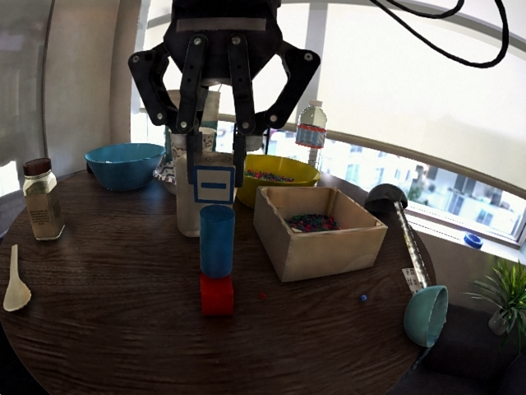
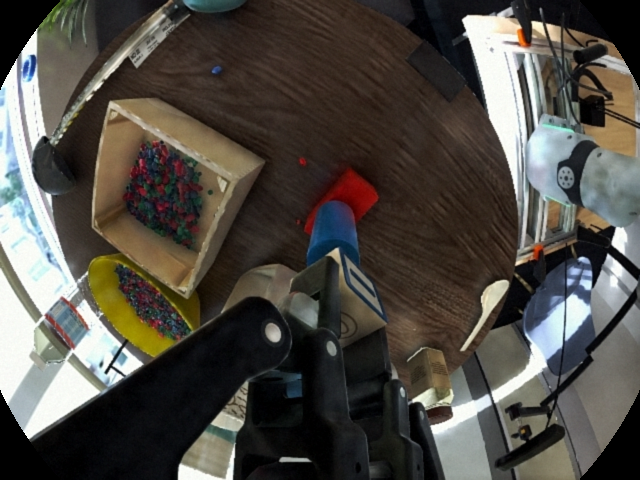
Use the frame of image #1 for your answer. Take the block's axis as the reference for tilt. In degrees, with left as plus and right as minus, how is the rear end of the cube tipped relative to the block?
+3.7°

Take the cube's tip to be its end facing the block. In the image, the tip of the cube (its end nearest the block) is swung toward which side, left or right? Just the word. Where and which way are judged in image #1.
right

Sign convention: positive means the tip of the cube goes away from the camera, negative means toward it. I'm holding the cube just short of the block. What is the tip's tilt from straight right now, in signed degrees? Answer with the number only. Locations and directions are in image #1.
4.3

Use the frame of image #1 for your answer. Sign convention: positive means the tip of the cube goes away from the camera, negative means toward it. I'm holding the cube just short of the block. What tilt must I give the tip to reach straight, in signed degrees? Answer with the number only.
-4.3
